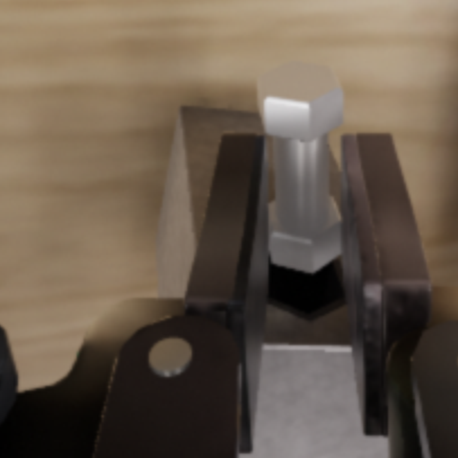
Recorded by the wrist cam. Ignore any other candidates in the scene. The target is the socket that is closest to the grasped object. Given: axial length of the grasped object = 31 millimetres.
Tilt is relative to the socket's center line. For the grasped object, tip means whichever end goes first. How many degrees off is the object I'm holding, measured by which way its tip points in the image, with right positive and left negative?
12°
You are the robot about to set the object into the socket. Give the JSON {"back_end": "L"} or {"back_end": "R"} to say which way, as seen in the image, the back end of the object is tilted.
{"back_end": "L"}
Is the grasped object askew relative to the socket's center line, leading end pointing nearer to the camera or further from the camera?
Further
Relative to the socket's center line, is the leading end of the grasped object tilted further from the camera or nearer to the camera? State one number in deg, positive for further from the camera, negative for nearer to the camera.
8
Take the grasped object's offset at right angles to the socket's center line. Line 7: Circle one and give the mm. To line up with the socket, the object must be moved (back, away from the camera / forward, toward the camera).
Forward, toward the camera, 3 mm
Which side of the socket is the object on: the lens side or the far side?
the far side
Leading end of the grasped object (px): (303, 245)
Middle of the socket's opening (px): (297, 277)
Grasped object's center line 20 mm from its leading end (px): (301, 143)
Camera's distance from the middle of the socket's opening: 13.3 cm
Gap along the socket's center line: 4 mm
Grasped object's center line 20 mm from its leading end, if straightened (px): (329, 138)
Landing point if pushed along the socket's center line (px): (298, 266)
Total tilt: 14°
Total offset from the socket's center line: 3 mm
